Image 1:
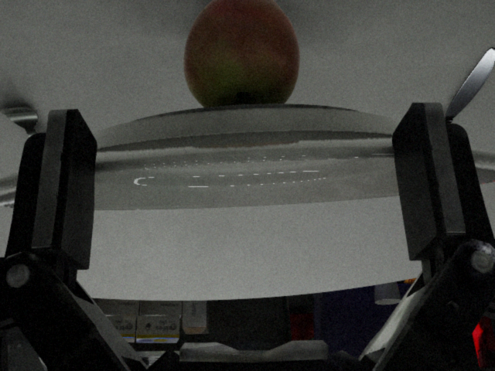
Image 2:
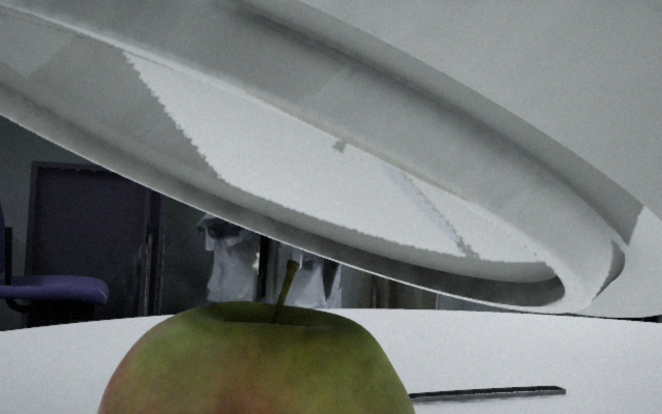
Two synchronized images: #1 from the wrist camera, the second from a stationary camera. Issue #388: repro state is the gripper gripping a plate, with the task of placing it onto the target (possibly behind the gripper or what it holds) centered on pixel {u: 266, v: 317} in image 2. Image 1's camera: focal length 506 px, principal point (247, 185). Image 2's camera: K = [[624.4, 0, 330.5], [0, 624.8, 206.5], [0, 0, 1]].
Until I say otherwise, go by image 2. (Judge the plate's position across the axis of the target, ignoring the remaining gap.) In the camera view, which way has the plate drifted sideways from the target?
To the left
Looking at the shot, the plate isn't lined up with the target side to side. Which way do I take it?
Right
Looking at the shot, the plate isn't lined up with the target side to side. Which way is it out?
Left
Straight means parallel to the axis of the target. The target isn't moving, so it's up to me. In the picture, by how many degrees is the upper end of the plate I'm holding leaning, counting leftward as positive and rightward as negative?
-19°
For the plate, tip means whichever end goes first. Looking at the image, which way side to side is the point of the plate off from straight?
Left
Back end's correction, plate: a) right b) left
b
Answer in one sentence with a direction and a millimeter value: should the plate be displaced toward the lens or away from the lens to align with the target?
It should be displaced 2.2 mm away from the lens.
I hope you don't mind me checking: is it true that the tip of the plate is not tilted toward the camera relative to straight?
No
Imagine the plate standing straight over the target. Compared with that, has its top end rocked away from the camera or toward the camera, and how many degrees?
Away from the camera, 6 degrees.
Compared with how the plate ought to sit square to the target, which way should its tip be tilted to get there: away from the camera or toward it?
Away from the camera
